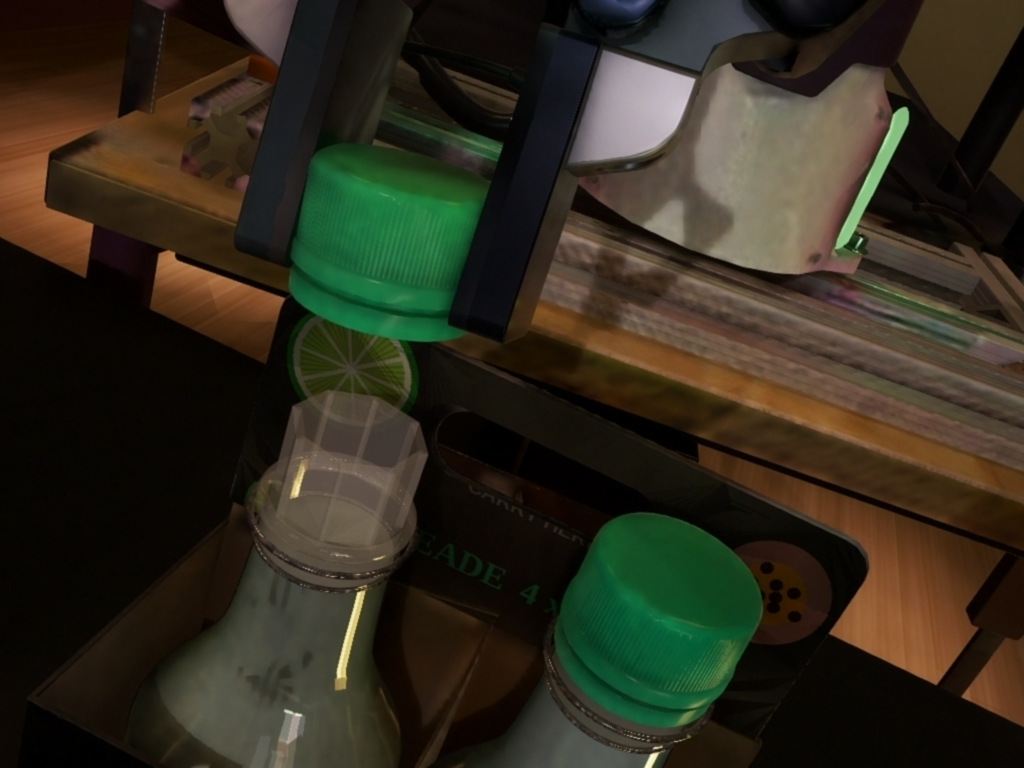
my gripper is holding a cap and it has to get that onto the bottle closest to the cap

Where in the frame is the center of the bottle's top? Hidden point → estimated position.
[360, 430]
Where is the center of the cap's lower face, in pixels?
[382, 302]
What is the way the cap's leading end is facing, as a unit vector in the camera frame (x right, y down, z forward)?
[-0.25, 0.89, 0.38]
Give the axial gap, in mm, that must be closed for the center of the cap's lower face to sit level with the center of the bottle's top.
23 mm
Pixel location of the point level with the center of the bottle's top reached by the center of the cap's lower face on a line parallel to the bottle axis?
[342, 440]
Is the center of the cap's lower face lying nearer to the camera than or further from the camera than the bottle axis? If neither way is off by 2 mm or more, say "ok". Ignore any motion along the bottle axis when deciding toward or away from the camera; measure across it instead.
Nearer
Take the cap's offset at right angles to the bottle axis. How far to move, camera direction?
4 mm away from the camera.
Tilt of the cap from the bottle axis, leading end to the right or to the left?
Right
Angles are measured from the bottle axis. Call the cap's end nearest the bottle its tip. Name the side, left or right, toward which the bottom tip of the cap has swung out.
right
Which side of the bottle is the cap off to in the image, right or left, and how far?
Left, 2 mm
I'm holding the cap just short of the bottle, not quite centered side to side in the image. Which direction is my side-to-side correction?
Rightward.
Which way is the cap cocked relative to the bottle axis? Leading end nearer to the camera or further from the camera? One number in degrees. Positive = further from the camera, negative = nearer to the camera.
-6
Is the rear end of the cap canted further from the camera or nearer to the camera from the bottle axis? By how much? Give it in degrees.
Further, 6 degrees
